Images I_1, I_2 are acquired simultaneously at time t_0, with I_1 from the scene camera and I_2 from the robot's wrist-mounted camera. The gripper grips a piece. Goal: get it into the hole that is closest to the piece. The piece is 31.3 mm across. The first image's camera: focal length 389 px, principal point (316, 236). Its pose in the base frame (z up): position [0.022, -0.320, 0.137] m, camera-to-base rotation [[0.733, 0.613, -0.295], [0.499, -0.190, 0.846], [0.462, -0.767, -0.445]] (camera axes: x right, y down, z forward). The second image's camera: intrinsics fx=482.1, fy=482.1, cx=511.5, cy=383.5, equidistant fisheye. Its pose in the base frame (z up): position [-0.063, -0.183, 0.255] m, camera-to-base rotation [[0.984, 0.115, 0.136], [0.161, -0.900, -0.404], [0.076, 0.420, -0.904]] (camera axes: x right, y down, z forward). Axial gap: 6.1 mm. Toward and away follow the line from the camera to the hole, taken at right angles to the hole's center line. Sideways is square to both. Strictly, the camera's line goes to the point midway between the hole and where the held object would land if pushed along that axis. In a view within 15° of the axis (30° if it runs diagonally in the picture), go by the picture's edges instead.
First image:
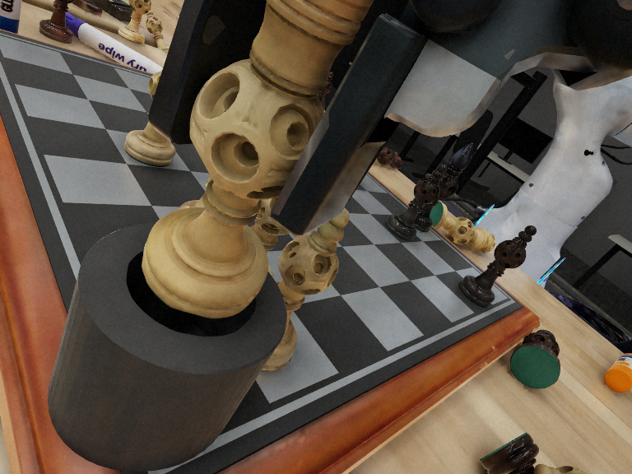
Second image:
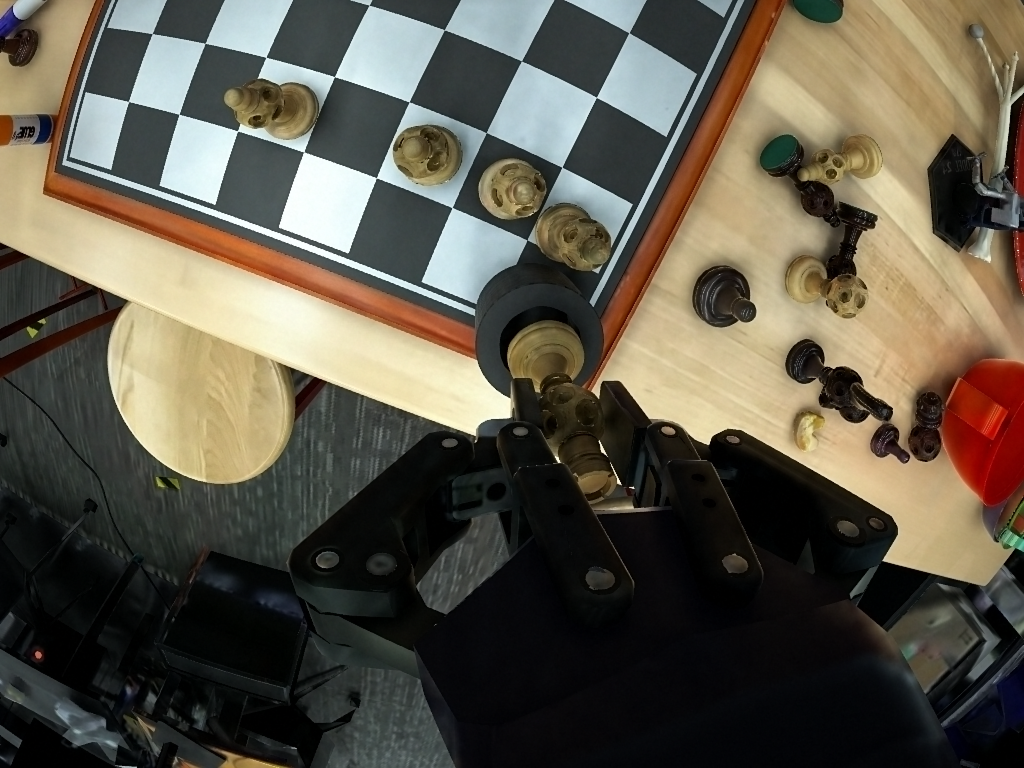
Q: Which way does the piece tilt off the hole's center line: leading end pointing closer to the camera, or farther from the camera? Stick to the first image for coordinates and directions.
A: Farther

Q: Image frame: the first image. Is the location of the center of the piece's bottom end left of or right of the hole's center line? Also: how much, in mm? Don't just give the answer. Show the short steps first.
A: Leading end at (204, 269), hole at (195, 285)
Gap along the axis ≈ 6.1 mm
Pushed straight in, it lands at (197, 286)
Its miss has a component of 1.5 px right
Scale that way ≈ 3.75 px/mm
Offset = 1.5 / 3.75 = 0.4 mm
=> 0.4 mm right

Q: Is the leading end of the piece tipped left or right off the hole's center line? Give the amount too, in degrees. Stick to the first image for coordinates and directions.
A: 1 degree right
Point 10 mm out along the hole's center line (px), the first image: (208, 257)
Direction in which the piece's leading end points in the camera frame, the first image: [-0.43, 0.65, 0.63]
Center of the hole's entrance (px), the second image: (540, 346)
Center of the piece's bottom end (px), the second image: (543, 351)
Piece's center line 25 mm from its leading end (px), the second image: (557, 387)
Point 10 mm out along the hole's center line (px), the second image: (544, 354)
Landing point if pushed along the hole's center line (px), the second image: (541, 346)
